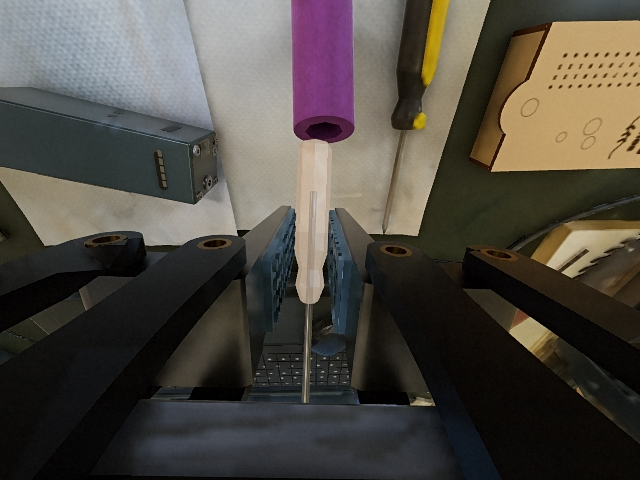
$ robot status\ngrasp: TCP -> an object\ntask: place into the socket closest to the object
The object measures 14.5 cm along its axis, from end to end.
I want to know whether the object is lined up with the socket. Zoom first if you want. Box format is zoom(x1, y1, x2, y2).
zoom(230, 90, 430, 290)
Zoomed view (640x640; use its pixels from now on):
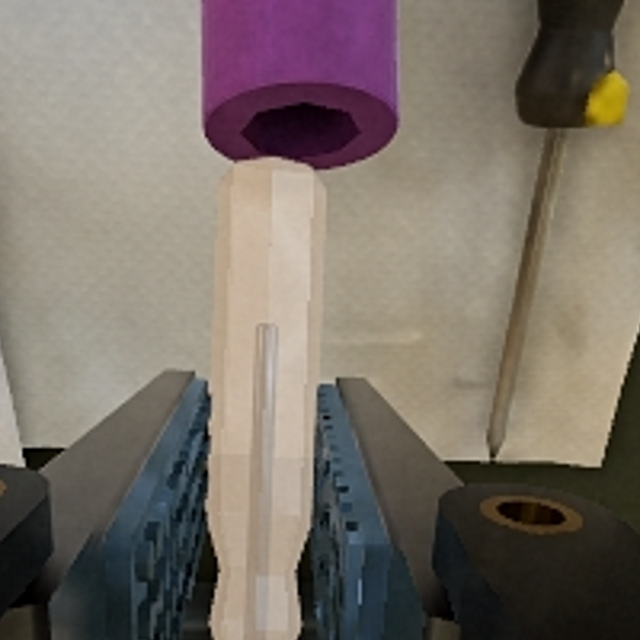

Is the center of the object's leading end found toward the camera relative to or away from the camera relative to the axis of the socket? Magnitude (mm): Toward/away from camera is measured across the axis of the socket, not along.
toward, 2.7 mm

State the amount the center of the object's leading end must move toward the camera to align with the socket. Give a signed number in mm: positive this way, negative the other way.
-2.7

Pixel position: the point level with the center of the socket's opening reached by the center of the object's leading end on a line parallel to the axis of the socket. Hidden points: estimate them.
(272, 125)

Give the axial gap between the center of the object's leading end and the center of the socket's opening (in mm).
7.5 mm

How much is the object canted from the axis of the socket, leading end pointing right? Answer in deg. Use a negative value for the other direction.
3

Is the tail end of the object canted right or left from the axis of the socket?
left

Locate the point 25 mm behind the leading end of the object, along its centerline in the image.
(266, 345)

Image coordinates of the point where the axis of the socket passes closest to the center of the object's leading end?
(301, 182)

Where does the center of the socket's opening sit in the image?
(300, 132)

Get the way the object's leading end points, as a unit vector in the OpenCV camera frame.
[0.04, -1.00, 0.01]

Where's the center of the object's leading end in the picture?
(273, 176)

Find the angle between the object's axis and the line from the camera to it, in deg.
67°
